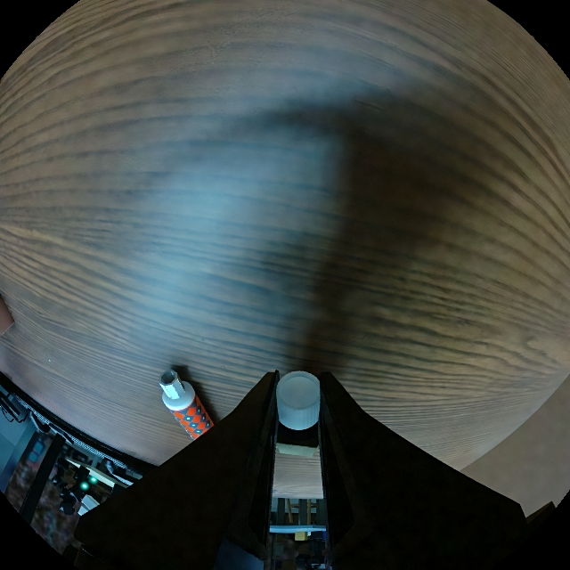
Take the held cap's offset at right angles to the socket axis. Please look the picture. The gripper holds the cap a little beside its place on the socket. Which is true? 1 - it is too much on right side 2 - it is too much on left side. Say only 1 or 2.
2
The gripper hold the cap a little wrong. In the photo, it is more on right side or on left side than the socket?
Left side
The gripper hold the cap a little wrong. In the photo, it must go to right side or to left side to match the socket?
Right side
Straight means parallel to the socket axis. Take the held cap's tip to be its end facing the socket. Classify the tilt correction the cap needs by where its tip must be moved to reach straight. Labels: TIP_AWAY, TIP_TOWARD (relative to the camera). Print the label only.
TIP_AWAY
